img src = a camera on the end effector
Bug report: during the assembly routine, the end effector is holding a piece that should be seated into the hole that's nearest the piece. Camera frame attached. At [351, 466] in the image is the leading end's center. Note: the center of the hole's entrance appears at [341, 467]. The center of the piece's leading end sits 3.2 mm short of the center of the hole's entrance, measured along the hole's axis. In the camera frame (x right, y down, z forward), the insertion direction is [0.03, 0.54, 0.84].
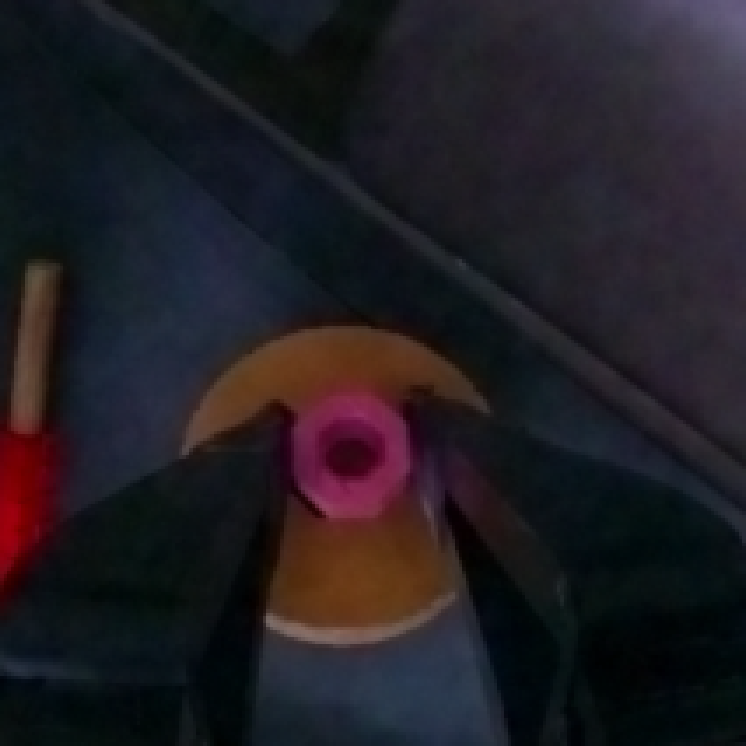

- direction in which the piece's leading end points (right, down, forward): [0.02, 0.43, 0.90]
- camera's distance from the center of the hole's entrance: 15.7 cm
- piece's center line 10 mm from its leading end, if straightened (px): [350, 445]
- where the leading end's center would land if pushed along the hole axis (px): [351, 472]
